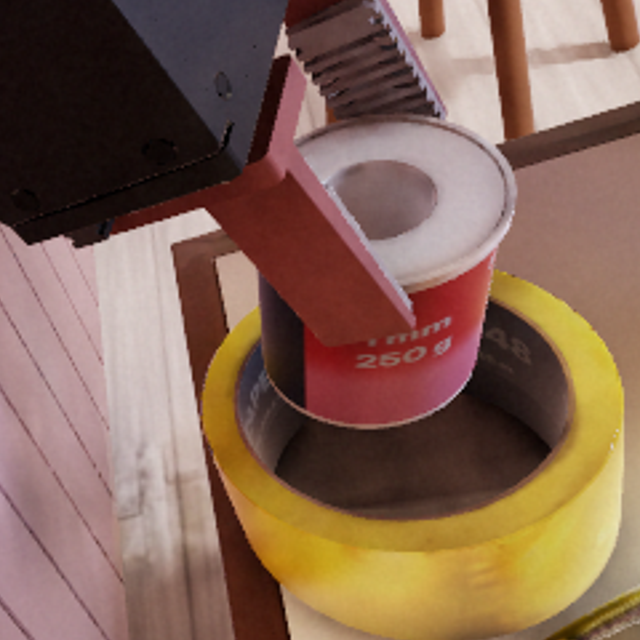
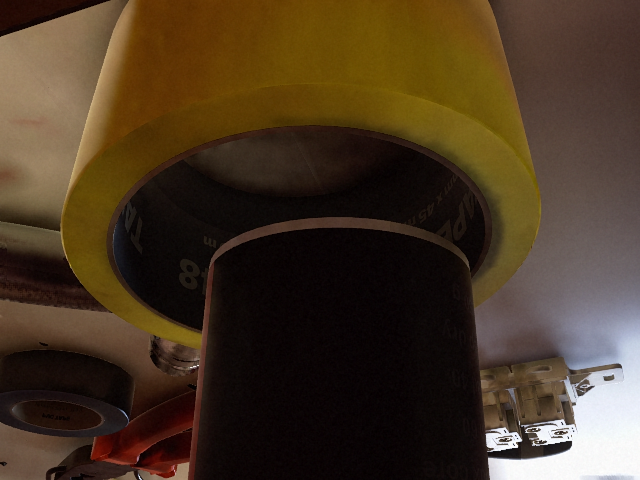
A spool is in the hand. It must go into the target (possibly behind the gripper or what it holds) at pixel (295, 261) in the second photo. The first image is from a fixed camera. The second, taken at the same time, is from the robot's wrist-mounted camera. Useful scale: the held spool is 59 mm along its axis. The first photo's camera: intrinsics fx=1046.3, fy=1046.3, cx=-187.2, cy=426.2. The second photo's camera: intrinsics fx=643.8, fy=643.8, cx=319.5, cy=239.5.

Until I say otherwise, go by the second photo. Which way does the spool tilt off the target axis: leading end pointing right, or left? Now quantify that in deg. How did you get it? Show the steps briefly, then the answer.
Leading end at [338, 276]
30 mm back along its center line: [338, 430]
If it were straight, that would be at [342, 423]
The difference has a component of 3.2 px left
At about 5.64 px/mm, that's 3.2 / 5.64 = 0.6 mm
Its back end leans asin(0.6 / 30) = 1° that way, so its leading end points right
=> 1° right
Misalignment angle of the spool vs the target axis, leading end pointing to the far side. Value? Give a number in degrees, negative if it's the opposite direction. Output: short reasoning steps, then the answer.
If it were straight, the spool would be seen about 58° from end-on
It's seen about 68° from end-on
Its back end leans 68 - 58 = 10° to the far side, so its leading end points to the near side
=> -10
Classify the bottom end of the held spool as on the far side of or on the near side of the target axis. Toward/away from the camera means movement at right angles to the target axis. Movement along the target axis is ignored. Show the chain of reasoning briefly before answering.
The second photo: leading end at [338, 276], target at [295, 261]
The first photo: leading end at [365, 350], target at [388, 392]
Let g be the gap along the axis, d the offset away from the second photo's camera, and s the offset to the right in the second photo
s ≈ 9.0 mm
In the second photo it looks 2.8 mm out along the axis: 0.84 g + 0.54 d - 0.02 s = 2.8
In the first photo it looks -3.3 mm across the axis (right is positive): 0.96 d + 0.26 s = -3.3
Solving: g = 7.3 mm, d = -5.9 mm
=> Near side
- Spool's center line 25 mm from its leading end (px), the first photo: [368, 290]
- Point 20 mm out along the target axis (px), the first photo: [378, 346]
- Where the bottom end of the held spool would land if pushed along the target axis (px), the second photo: [337, 246]
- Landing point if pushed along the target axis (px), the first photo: [369, 366]
